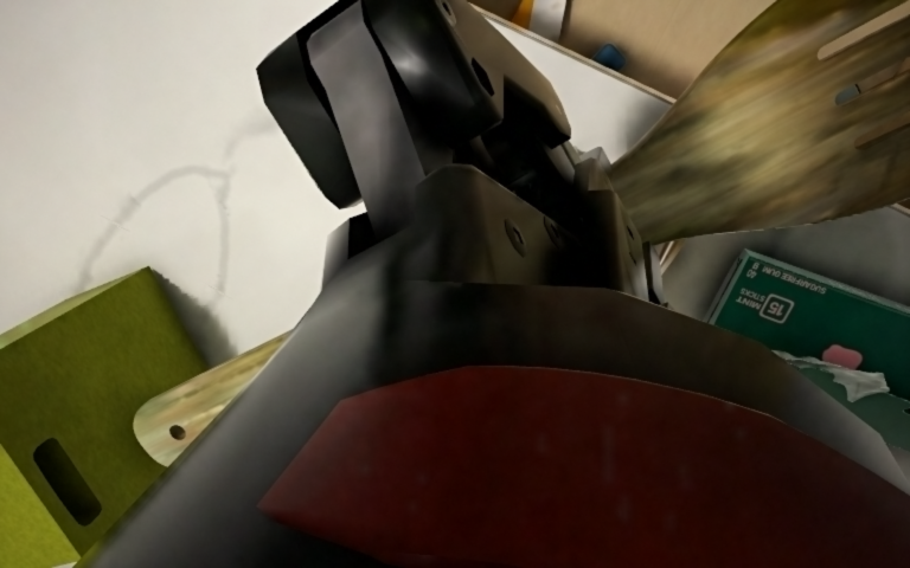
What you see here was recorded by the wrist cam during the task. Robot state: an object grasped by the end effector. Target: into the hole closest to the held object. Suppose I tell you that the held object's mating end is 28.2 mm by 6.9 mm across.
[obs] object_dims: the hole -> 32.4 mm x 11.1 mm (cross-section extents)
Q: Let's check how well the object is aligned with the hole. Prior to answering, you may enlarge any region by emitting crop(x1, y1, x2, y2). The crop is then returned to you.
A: crop(0, 228, 340, 568)
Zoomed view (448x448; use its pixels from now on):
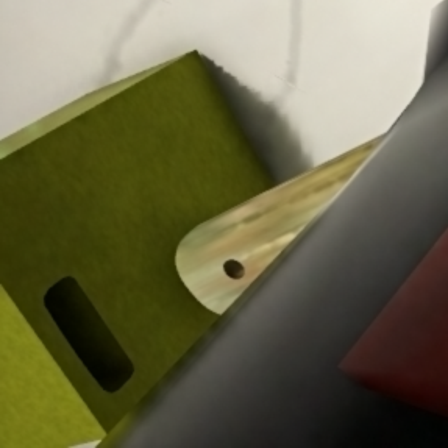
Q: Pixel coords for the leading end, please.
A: (193, 285)
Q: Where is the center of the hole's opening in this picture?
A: (89, 335)
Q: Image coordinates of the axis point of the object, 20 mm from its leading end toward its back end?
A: (246, 259)
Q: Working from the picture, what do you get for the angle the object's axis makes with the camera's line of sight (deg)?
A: 44
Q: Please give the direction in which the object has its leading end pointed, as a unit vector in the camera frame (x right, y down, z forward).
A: [-0.85, 0.43, 0.31]
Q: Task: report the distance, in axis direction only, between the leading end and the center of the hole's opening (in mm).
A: 15.6
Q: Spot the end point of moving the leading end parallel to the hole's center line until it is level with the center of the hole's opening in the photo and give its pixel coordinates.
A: (151, 298)
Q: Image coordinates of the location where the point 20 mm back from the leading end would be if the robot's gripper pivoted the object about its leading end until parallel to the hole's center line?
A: (250, 269)
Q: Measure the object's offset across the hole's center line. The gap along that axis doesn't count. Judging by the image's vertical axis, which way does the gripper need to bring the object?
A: Down
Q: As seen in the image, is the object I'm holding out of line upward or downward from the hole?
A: upward
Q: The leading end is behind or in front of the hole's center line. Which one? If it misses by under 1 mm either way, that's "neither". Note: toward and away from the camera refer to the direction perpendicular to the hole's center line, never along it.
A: behind
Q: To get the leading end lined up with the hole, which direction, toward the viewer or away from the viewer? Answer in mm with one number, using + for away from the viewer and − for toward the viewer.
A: -21.0
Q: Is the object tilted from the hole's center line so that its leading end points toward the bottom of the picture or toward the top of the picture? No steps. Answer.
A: down
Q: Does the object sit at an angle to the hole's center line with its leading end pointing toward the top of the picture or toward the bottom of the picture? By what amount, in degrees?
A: 8 degrees down
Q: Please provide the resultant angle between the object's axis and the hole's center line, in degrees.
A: 8
